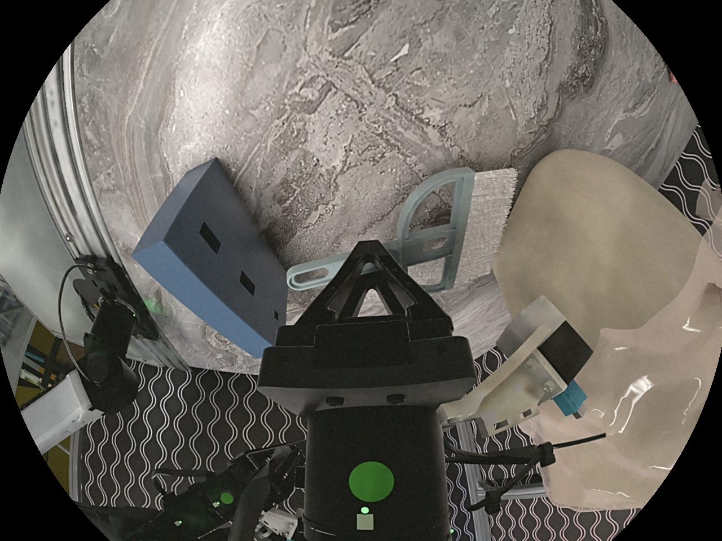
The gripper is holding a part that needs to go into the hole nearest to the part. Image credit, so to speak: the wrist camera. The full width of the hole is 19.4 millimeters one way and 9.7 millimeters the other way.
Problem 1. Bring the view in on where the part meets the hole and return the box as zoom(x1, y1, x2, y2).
zoom(220, 230, 370, 380)
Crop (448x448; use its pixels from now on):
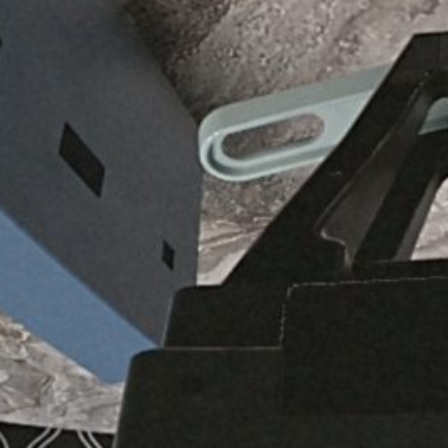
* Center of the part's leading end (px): [201, 153]
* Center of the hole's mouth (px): [82, 160]
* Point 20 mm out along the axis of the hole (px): [156, 143]
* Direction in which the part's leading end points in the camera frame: [-0.97, 0.24, -0.06]
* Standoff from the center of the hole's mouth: 31.8 mm
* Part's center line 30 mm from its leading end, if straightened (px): [332, 124]
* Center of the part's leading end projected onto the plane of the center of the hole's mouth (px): [79, 180]
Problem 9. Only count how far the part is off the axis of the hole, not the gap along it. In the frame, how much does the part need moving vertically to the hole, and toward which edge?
4.2 mm, toward the top edge
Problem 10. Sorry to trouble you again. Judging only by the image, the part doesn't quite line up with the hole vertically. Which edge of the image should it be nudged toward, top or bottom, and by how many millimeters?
Top, 4.2 mm
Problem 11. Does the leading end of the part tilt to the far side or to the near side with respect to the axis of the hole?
Near side
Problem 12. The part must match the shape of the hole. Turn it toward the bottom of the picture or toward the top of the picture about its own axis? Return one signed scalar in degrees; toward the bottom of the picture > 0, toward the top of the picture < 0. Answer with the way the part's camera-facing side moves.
4
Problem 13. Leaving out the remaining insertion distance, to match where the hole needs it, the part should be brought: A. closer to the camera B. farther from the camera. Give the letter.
B
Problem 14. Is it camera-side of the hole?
Yes.
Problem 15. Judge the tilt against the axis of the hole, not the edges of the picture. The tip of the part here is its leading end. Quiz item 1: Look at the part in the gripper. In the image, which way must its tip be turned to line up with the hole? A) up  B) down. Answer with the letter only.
A
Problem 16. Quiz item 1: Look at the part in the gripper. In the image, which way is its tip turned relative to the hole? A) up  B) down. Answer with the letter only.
B
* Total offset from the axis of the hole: 5.5 mm
